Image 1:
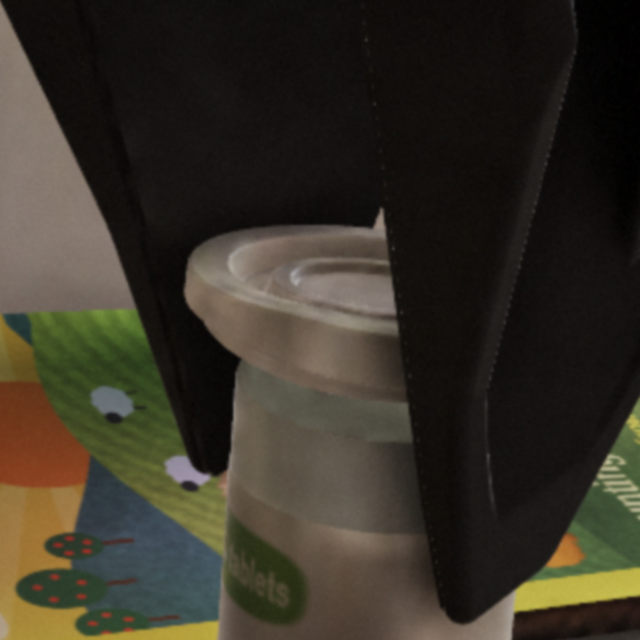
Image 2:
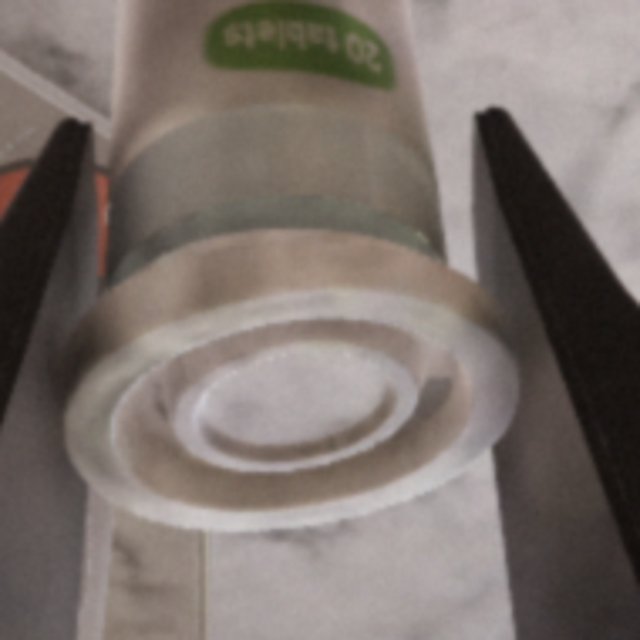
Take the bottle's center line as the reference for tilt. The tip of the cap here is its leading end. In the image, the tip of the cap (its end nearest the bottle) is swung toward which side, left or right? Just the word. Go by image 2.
right
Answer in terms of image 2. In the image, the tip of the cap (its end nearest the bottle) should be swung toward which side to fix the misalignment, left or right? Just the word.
left
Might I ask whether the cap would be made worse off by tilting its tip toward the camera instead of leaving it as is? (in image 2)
Yes
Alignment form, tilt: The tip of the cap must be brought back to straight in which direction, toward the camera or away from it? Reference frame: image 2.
The tip must be brought back 3° away from the camera.
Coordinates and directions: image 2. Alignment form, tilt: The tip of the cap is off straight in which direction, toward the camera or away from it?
The tip is off straight by 3° toward the camera.
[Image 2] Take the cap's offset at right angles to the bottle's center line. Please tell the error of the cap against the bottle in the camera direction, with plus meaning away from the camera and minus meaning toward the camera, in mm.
-2.1 mm
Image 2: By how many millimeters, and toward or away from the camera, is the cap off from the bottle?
2.1 mm toward the camera.
